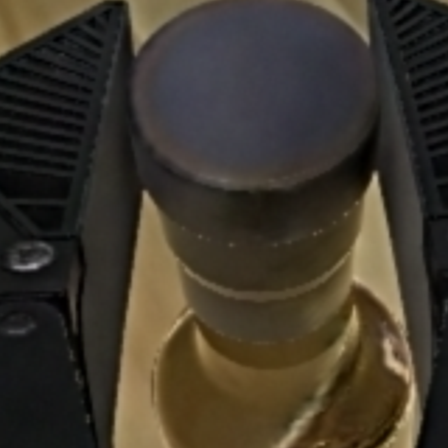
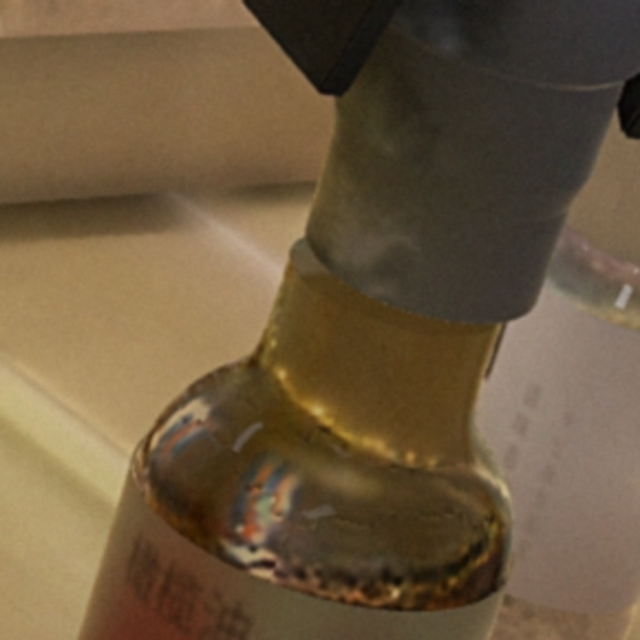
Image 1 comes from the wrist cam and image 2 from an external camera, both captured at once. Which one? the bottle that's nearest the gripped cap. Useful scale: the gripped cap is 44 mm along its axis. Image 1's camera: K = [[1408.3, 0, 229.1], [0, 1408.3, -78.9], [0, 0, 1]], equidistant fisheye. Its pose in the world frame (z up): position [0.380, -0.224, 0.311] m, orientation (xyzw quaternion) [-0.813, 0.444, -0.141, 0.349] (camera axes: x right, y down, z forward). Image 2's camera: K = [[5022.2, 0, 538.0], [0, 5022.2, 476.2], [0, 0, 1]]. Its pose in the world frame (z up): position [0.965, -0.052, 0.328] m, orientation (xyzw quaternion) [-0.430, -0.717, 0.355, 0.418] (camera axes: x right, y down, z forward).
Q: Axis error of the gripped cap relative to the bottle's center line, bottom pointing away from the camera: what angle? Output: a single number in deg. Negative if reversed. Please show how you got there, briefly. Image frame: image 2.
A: If it were straight, the gripped cap would be seen about 68° from end-on
It's seen about 67° from end-on
Its upper end leans 68 - 67 = 1° toward the camera, so its bottom points away from the camera
Answer: 1

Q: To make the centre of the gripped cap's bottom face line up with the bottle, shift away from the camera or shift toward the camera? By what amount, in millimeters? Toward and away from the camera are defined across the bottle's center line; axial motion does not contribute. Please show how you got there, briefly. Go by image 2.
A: Image 2: bottom at (420, 266), bottle at (397, 282)
Image 1: bottom at (266, 269), bottle at (273, 297)
Let g be the gap along the axis, d the offset away from image 2's camera, and s the offset to the right in image 2
s ≈ 1.9 mm
In image 2 it looks 2.5 mm out along the axis: 0.93 g + 0.37 d = 2.5
In image 1 it looks 4.4 mm out along the axis: 0.48 g - 0.77 d + 0.41 s = 4.4
Solving: g = 3.7 mm, d = -2.4 mm
Answer: 2.4 mm away
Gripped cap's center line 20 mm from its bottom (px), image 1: (259, 194)
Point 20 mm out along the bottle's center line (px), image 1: (265, 229)
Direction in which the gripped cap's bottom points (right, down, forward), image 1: [0.07, 0.71, 0.70]
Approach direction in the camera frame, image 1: [0.08, 0.69, 0.72]
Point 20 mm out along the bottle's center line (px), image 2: (449, 120)
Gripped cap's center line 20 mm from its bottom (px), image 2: (472, 104)
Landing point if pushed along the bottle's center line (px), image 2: (411, 295)
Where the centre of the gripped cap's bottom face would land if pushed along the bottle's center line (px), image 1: (267, 280)
